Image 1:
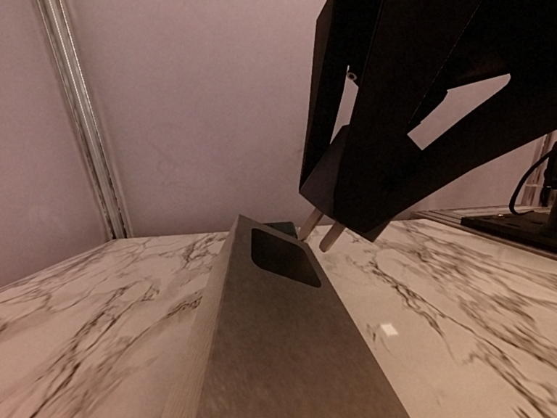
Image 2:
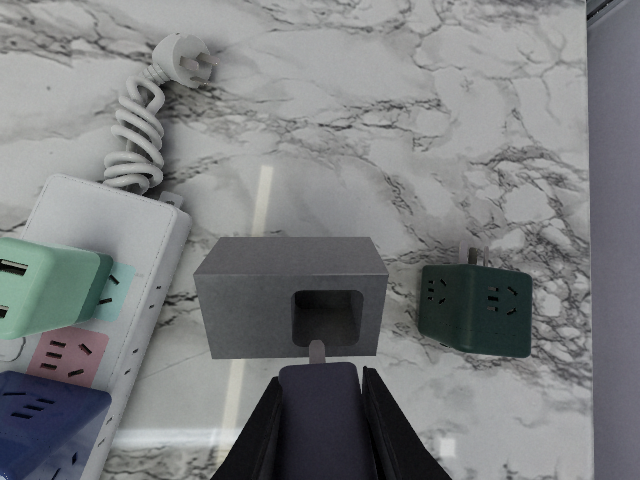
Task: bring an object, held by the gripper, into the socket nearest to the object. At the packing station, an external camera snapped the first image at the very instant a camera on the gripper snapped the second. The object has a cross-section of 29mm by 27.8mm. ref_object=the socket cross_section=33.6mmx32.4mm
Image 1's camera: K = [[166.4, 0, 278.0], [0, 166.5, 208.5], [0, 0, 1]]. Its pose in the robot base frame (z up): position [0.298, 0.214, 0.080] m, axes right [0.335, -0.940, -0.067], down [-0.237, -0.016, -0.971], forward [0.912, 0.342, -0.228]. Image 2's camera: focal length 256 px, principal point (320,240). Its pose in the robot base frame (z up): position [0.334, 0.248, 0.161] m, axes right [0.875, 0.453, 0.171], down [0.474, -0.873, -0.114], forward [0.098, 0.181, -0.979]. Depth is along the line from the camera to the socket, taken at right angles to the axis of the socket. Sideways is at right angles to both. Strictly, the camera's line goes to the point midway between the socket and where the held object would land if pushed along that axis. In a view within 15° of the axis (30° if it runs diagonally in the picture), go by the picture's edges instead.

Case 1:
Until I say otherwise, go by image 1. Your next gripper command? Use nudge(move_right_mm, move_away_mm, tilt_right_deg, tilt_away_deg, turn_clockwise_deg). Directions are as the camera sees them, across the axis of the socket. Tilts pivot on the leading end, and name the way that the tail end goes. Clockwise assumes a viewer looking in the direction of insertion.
nudge(-8.0, 0.9, -3, -2, 3)

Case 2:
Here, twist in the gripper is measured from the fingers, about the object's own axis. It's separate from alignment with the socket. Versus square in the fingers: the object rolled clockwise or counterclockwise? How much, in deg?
Counterclockwise, 1°

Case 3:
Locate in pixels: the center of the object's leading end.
(310,244)

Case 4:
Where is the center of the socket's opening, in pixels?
(283,254)

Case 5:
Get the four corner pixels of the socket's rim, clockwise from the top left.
(251,225), (302,247), (325,290), (251,265)

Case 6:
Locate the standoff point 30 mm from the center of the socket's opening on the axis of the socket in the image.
(317,199)

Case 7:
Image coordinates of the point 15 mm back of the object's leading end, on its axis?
(330,217)

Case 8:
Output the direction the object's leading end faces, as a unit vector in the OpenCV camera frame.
[-0.53, 0.82, 0.20]

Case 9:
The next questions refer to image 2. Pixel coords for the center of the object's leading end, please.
(316,350)

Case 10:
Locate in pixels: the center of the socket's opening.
(326,320)

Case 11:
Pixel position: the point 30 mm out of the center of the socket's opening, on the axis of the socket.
(332,379)

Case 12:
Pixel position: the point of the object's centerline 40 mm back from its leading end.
(322,468)

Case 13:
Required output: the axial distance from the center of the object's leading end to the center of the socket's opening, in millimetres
12 mm

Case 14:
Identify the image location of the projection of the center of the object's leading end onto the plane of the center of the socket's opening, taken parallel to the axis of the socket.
(316,330)

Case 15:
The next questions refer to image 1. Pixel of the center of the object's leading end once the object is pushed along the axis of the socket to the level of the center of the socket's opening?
(297,265)
